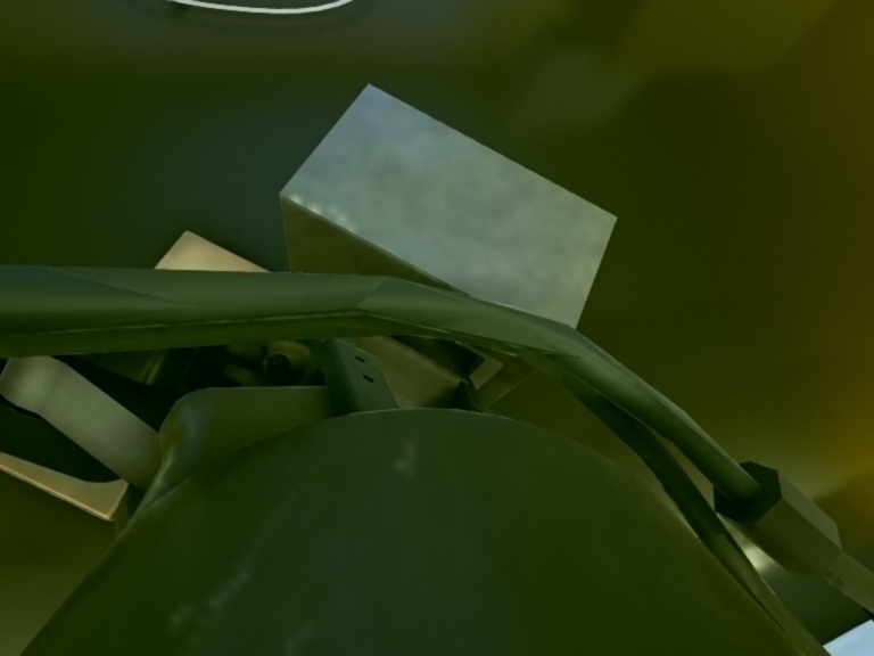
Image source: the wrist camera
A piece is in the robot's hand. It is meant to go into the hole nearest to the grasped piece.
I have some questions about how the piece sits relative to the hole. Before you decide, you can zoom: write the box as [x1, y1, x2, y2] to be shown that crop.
[310, 230, 550, 470]
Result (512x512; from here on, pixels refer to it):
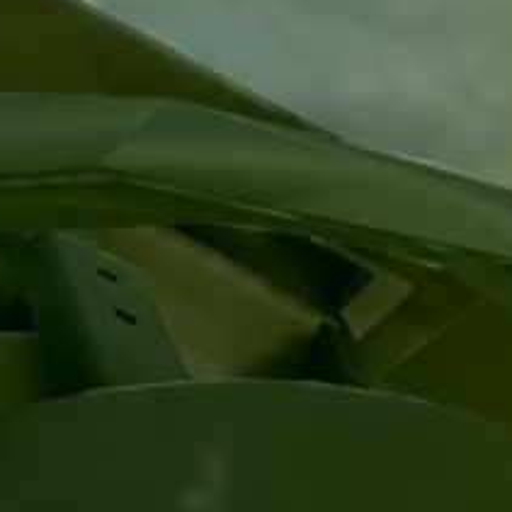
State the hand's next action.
Tilt the piece's back end 3° towards the camera, pivoting on its leading end. Twist it 11° counterclockwise, as seen from its back end. Shift the piece 8 mm away from the camera. Then slide it straight in.
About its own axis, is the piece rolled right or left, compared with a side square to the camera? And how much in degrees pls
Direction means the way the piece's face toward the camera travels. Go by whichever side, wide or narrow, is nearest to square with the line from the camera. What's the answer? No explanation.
9° right
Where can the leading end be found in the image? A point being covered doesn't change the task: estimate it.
(201, 266)
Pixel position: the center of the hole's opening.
(220, 232)
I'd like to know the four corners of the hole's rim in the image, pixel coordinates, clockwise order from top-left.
(93, 123), (376, 274), (328, 324), (85, 195)
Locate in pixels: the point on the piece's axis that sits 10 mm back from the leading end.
(175, 316)
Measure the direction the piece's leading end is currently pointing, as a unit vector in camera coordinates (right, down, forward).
[0.42, -0.83, 0.38]
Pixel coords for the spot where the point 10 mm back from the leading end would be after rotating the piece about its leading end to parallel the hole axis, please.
(174, 315)
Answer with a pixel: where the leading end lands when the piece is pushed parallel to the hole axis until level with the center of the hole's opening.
(228, 217)
